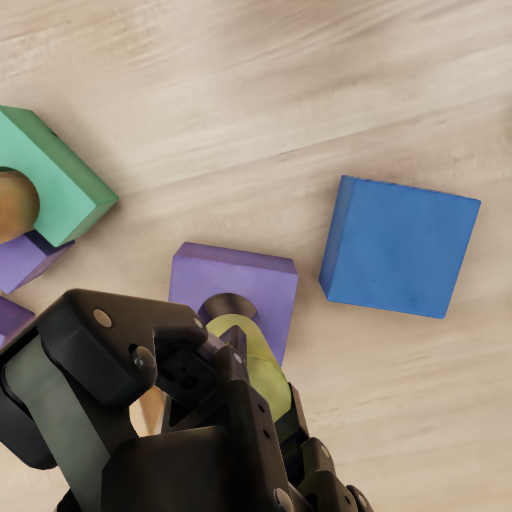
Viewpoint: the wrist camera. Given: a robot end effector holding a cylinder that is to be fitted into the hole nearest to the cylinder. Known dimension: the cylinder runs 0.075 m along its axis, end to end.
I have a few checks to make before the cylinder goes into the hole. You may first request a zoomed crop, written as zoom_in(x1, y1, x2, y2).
zoom_in(170, 260, 330, 420)
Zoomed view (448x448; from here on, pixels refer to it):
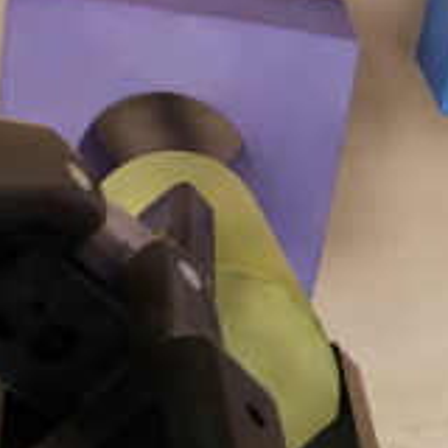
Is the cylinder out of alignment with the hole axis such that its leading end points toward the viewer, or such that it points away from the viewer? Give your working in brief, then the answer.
Leading end at (171, 242)
10 mm back along its center line: (174, 257)
If it were straight, that would be at (167, 266)
The difference has a component of 9.9 px toward the viewer
At about 4.59 px/mm, that's 9.9 / 4.59 = 2.2 mm
Its rear end leans asin(2.2 / 10) = 13° that way, so its leading end points away from the viewer
Answer: Away
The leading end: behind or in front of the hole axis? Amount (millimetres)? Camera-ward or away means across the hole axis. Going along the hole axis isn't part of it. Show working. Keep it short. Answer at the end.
Leading end at (171, 242), hole at (162, 175)
Gap along the axis ≈ 19.8 mm
Pushed straight in, it lands at (177, 199)
Its miss has a component of 21.9 px away from the viewer
Scale that way ≈ 4.15 px/mm
Offset = 21.9 / 4.15 = 5.3 mm
Answer: Behind, 5.3 mm
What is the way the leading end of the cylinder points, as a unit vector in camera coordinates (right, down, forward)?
[-0.13, -0.07, 0.99]
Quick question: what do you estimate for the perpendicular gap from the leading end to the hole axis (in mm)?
6.6 mm
